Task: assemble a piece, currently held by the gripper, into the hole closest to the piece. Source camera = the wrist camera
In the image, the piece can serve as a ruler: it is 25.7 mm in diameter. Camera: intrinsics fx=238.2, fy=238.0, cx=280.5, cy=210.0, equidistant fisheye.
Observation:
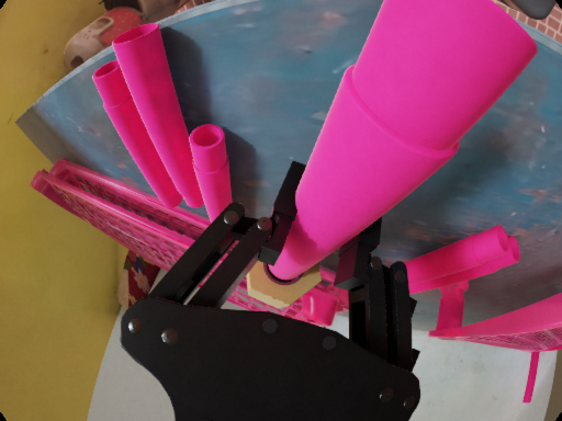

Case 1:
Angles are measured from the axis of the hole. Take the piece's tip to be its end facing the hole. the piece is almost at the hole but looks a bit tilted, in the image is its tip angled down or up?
its tip is angled up.
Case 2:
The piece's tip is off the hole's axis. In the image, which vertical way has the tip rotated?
Up
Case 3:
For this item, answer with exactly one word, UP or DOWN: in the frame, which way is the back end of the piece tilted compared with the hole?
DOWN
